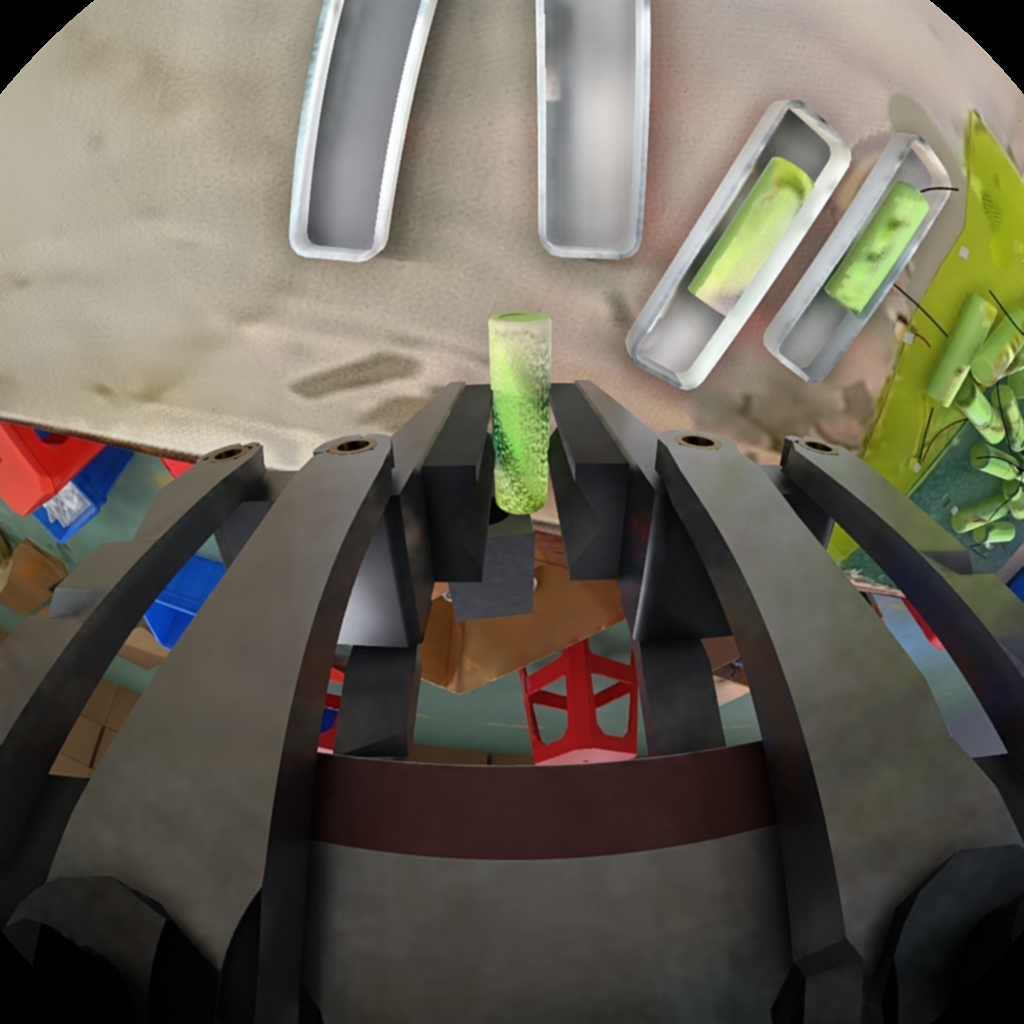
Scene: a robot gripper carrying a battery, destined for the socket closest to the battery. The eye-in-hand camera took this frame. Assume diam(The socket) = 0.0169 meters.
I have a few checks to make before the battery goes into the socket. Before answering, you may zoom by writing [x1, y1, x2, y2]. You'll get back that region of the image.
[400, 310, 690, 600]
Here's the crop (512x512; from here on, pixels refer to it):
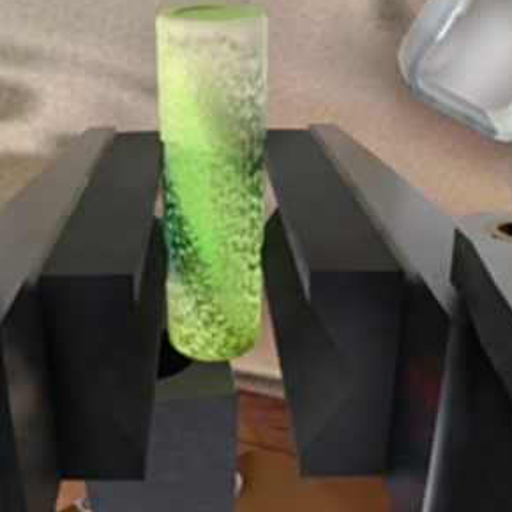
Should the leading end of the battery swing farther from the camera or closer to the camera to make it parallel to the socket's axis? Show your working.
If it were straight, the battery would be seen about 47° from end-on
It's seen about 56° from end-on
Its tail end leans 56 - 47 = 9° farther from the camera, so its leading end points closer to the camera
=> farther
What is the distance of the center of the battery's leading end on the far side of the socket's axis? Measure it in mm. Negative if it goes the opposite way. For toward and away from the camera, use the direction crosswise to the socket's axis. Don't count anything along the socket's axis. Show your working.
Leading end at x=214, y=336, socket at x=150, y=345
Gap along the axis ≈ 6.7 mm
Pushed straight in, it lands at x=214, y=366
Its miss has a component of 23.6 px closer to the camera
Scale that way ≈ 4.07 px/mm
Offset = 23.6 / 4.07 = 5.8 mm
=> -5.8
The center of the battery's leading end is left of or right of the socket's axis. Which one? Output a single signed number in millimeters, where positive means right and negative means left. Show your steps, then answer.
Leading end at x=214, y=336, socket at x=150, y=345
Gap along the axis ≈ 6.7 mm
Pushed straight in, it lands at x=214, y=366
Its miss has a component of 63.5 px right
Scale that way ≈ 5.88 px/mm
Offset = 63.5 / 5.88 = 10.8 mm
=> +10.8
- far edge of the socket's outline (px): x=150, y=313
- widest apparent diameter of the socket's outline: 98 px
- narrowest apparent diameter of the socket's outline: 67 px
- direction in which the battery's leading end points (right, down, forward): [0.02, 0.81, 0.58]
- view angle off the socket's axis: 47°
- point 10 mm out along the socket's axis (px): x=146, y=300
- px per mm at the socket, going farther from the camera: 4.0
